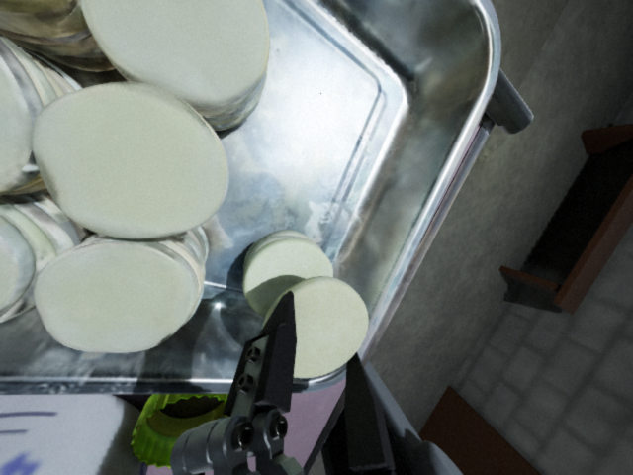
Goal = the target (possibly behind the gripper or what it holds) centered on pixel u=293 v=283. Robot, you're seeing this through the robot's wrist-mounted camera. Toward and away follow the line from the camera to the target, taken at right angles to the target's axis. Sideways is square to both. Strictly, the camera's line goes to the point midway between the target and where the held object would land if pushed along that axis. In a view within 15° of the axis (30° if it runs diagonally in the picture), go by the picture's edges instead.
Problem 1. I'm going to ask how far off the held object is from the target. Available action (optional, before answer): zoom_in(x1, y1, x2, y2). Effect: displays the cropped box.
zoom_in(220, 190, 400, 370)
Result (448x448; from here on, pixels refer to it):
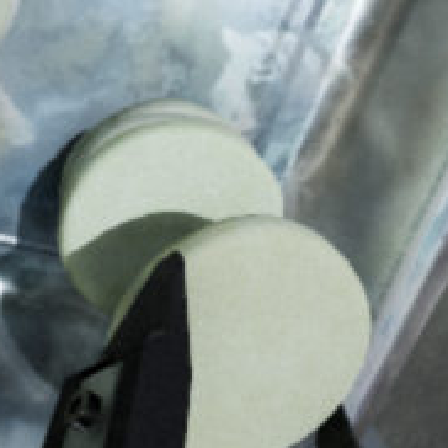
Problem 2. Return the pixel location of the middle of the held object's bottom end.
(243,334)
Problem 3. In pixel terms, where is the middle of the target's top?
(182,233)
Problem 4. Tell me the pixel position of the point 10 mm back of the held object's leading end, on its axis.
(256,359)
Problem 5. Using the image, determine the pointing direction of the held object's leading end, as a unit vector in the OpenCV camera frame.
[-0.34, -0.26, 0.90]
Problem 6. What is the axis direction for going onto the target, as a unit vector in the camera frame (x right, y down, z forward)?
[-0.35, -0.25, 0.90]
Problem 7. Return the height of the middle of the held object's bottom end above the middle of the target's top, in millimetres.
35
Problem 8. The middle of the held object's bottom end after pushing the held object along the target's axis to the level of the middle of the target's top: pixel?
(207,269)
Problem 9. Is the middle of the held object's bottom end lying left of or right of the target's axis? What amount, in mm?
2 mm right
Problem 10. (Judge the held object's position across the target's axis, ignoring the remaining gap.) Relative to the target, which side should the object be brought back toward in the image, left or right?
Left
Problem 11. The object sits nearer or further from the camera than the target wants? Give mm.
Further, 17 mm.
